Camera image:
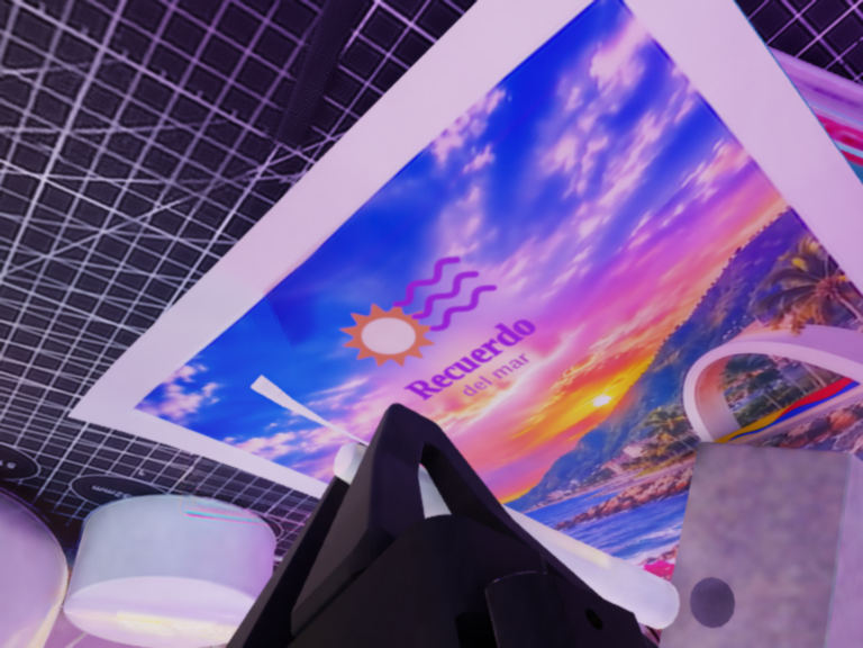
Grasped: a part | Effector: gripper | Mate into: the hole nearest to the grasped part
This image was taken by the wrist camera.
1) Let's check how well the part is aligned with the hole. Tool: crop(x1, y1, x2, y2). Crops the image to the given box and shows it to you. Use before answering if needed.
crop(550, 418, 780, 648)
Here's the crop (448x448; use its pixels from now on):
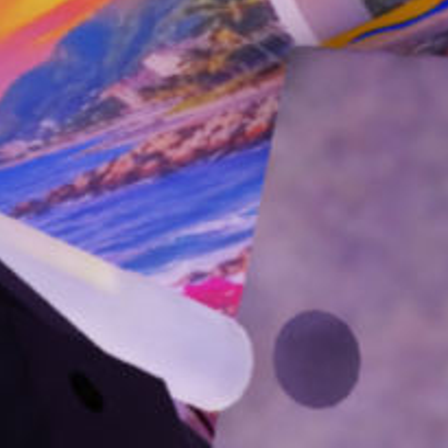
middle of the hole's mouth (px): [315, 358]
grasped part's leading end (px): [218, 364]
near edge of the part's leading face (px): [255, 380]
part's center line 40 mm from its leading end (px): [34, 281]
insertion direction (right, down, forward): [0.72, 0.43, 0.55]
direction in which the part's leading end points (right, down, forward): [0.77, 0.46, 0.44]
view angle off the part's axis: 39.3°
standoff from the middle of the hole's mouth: 22.4 mm
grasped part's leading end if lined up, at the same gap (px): [240, 326]
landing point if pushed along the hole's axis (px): [295, 394]
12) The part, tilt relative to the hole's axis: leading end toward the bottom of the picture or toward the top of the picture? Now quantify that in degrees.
down, 1.8°
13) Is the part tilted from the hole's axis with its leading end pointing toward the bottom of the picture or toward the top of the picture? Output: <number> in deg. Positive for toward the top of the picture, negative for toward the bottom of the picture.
-1.8
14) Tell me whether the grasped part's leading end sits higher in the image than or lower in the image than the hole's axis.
lower
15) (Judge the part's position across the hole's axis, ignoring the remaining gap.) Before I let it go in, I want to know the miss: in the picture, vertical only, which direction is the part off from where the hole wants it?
Down
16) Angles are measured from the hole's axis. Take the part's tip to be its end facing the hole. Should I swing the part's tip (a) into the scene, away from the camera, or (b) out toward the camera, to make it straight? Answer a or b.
a
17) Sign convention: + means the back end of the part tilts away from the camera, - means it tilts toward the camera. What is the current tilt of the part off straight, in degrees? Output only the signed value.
+7.1
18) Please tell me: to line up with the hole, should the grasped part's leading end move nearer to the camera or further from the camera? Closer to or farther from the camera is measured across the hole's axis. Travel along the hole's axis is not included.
nearer
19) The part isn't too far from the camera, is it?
Yes, it is.
